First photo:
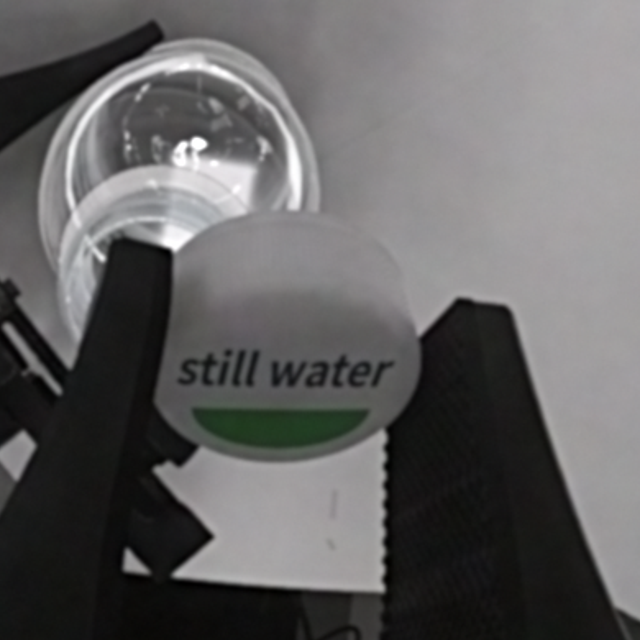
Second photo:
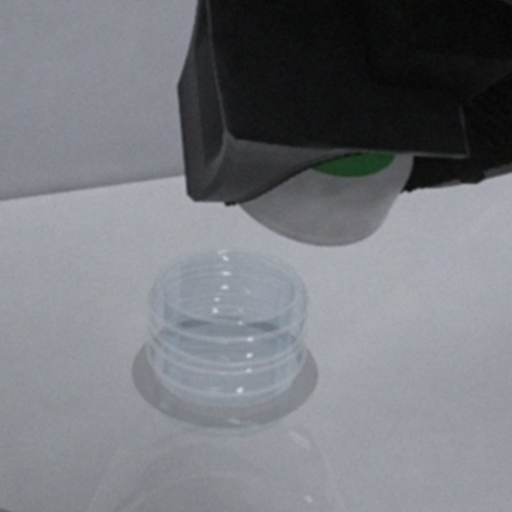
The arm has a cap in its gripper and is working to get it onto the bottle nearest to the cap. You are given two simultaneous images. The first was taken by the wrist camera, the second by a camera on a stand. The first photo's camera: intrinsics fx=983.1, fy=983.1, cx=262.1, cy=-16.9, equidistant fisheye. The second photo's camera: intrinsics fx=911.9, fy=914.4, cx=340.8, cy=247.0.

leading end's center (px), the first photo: [279, 311]
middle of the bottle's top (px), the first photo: [152, 301]
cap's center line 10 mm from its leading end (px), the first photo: [284, 369]
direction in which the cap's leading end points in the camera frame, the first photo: [-0.04, -0.40, 0.92]
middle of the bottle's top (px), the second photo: [230, 281]
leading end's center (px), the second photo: [305, 176]
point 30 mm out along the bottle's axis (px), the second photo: [238, 110]
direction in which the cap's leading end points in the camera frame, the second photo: [-0.35, 0.62, 0.70]
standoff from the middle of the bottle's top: 15 mm
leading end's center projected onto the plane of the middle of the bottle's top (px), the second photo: [299, 251]
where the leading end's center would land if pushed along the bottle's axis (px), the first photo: [274, 279]

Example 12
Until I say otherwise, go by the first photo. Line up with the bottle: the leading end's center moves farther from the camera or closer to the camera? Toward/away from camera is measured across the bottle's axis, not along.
farther

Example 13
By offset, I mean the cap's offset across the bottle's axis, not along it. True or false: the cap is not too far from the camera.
True

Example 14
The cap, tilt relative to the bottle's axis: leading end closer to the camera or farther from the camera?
closer

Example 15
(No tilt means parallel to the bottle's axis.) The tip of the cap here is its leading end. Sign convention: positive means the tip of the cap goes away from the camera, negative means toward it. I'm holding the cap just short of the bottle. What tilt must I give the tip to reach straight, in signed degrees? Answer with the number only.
25

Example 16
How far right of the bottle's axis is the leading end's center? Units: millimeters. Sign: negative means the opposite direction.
16

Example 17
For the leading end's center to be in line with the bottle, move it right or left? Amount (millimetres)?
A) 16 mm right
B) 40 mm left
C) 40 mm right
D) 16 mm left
D

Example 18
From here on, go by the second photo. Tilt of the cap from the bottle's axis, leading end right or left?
left

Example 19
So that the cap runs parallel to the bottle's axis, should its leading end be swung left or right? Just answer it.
right
